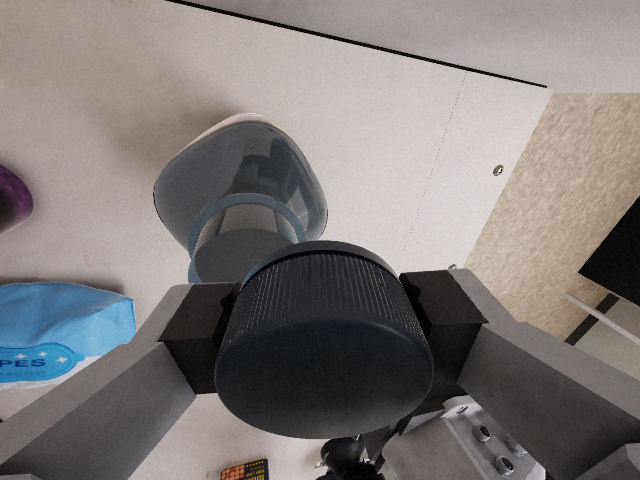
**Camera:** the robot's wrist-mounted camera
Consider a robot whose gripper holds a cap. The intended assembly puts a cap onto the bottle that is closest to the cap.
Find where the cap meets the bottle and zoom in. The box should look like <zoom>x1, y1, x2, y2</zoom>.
<zoom>100, 90, 490, 480</zoom>
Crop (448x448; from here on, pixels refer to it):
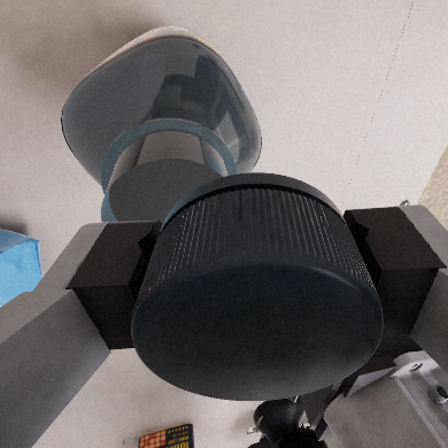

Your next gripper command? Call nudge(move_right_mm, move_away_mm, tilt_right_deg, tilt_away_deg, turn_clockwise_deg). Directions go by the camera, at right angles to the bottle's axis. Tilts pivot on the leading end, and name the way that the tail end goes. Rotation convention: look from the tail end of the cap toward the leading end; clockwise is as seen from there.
nudge(-16.5, 0.3, 12, 1, 0)

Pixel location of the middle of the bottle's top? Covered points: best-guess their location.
(173, 216)

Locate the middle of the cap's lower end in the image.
(254, 252)

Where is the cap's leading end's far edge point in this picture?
(257, 309)

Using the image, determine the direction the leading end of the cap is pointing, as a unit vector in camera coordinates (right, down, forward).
[-0.03, -0.51, 0.86]

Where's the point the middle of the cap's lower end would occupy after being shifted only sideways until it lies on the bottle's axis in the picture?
(174, 272)

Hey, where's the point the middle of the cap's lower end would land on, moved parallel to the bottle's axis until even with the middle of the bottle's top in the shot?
(237, 203)
